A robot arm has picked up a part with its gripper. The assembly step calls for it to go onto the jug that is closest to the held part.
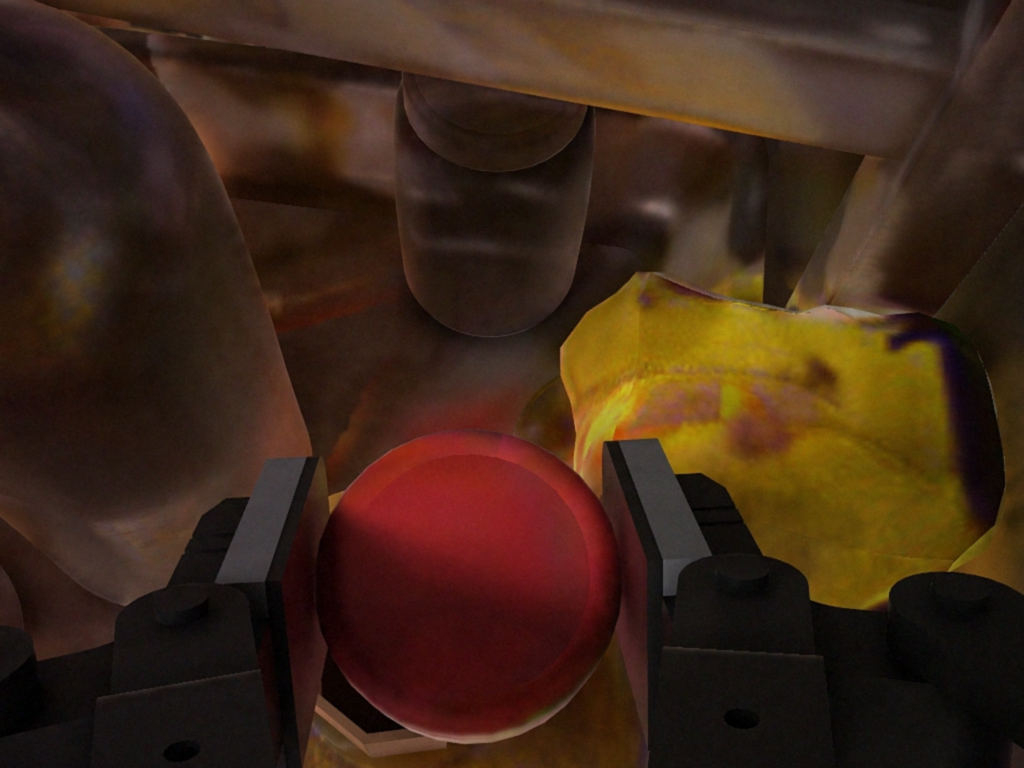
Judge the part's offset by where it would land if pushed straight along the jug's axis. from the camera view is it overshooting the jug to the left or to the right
to the right

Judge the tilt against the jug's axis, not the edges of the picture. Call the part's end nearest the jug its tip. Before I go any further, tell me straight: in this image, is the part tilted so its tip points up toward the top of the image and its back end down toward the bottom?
Yes

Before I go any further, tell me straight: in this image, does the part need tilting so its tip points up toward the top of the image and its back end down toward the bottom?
No
